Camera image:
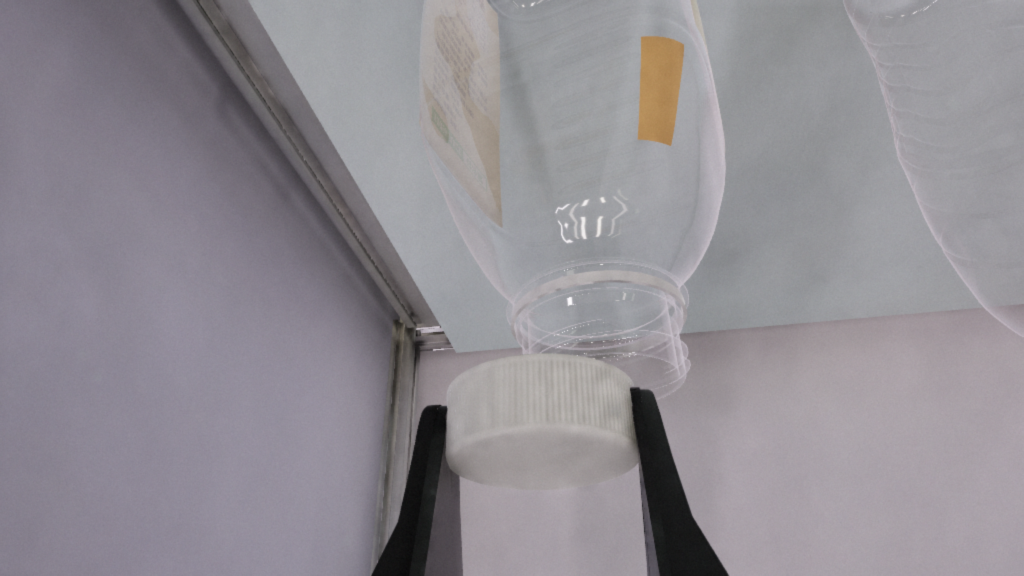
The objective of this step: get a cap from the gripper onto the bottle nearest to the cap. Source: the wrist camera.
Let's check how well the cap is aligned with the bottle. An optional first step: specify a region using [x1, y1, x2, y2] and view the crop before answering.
[240, 16, 800, 576]
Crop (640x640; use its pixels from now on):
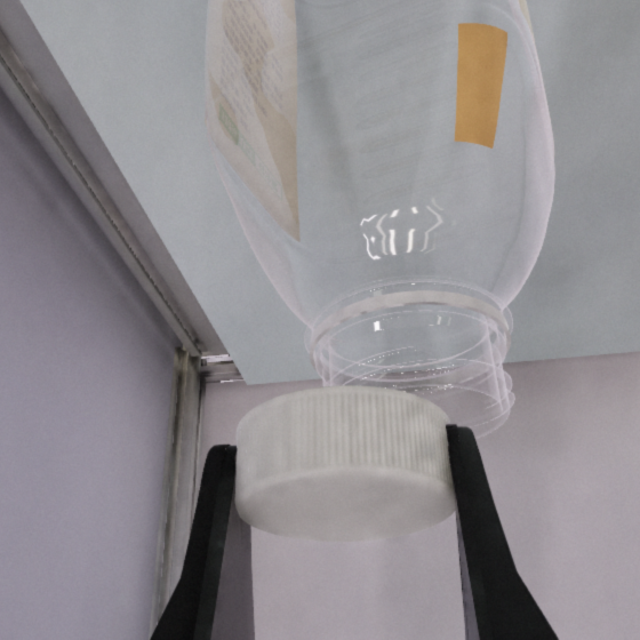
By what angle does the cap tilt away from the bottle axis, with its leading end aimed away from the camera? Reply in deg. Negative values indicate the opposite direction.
4
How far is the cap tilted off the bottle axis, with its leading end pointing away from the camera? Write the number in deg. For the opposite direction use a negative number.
4
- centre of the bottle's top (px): (416, 421)
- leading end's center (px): (343, 434)
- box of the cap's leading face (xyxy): [236, 384, 450, 472]
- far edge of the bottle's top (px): (414, 451)
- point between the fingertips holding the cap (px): (347, 471)
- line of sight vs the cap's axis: 66°
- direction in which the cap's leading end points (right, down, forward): [-0.01, -0.83, 0.56]
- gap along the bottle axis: 2.2 mm
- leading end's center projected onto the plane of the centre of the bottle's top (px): (342, 424)
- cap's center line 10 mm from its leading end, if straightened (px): (345, 483)
